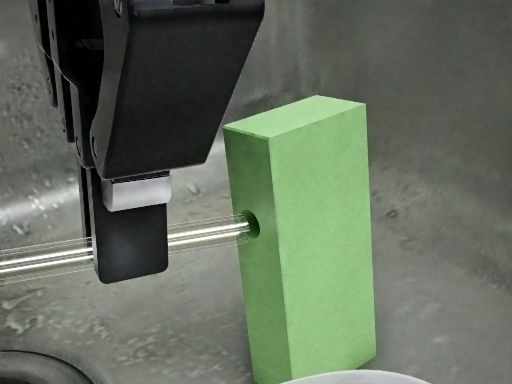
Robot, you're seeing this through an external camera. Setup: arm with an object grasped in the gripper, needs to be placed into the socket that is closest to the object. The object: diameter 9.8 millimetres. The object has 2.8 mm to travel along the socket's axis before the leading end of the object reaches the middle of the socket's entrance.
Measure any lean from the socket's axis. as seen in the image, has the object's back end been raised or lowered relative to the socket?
it's been raised.
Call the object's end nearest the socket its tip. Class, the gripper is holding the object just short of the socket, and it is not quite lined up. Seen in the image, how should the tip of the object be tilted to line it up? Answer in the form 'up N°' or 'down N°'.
up 14°
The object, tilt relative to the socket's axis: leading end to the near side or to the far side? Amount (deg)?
8 degrees to the near side
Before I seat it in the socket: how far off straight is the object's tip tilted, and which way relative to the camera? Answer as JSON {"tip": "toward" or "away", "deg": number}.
{"tip": "toward", "deg": 8}
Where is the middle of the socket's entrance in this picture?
[249, 223]
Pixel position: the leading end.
[244, 228]
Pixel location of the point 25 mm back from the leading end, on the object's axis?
[173, 239]
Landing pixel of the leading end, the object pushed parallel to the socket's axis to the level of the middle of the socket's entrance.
[250, 225]
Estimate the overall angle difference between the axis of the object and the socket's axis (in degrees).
16
